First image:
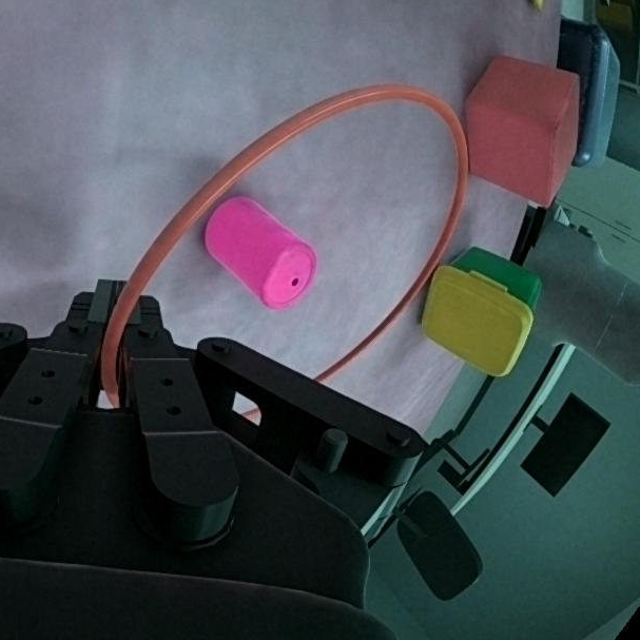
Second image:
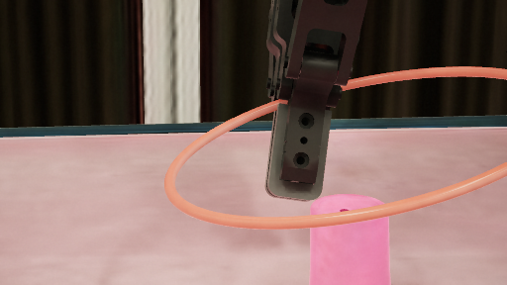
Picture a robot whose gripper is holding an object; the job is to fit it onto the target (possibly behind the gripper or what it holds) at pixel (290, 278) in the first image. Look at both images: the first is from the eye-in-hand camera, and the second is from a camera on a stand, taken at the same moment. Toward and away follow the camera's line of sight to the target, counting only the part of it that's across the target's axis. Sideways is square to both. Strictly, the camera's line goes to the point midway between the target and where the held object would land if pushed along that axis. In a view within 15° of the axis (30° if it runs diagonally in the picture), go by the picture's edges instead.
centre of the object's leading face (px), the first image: (314, 296)
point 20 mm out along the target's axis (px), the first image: (326, 305)
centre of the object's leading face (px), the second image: (362, 142)
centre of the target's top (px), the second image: (349, 206)
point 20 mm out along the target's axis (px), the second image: (351, 152)
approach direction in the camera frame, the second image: [-0.01, 0.96, 0.29]
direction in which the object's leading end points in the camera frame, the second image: [0.23, 0.93, 0.30]
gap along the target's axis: 21 mm
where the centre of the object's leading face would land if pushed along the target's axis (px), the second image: (360, 197)
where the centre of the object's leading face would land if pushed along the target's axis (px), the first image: (276, 267)
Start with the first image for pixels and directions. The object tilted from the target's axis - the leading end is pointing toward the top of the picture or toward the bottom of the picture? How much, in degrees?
up, 11.3 deg
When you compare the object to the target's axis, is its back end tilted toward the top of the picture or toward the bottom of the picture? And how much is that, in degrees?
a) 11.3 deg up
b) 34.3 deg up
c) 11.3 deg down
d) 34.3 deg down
c
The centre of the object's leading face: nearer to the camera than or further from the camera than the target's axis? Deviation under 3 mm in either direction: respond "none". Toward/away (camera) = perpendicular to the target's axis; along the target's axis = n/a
nearer
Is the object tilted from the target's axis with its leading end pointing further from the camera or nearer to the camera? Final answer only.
nearer
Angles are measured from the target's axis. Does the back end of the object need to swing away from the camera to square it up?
No
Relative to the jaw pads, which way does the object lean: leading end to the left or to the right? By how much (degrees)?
left, 22.0 deg
